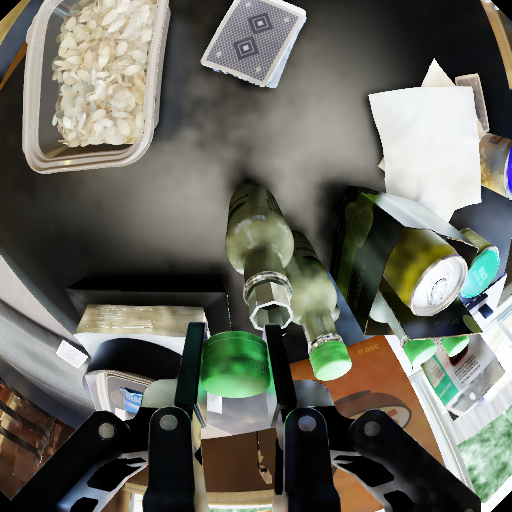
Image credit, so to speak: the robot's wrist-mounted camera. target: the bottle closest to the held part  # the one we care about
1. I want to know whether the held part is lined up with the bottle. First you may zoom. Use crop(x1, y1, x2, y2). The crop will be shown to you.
crop(160, 260, 340, 440)
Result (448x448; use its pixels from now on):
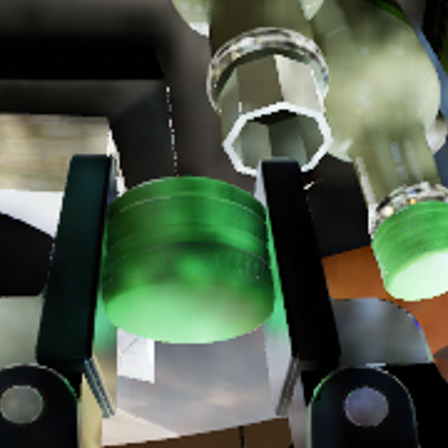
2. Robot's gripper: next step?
Swing the held part's back end 5 deg closer to the camera, pivoting on its leading end. Shift the held part 0.0168 m right and 0.0045 m farther from the camera. Then push it straight on.
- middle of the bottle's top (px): [279, 143]
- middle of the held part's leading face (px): [186, 217]
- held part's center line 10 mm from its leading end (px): [187, 273]
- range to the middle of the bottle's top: 11.1 cm
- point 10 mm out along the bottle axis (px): [285, 183]
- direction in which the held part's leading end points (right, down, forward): [-0.06, -0.59, 0.81]
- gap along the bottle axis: 0.0190 m
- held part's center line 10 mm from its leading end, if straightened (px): [187, 270]
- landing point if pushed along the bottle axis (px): [186, 134]
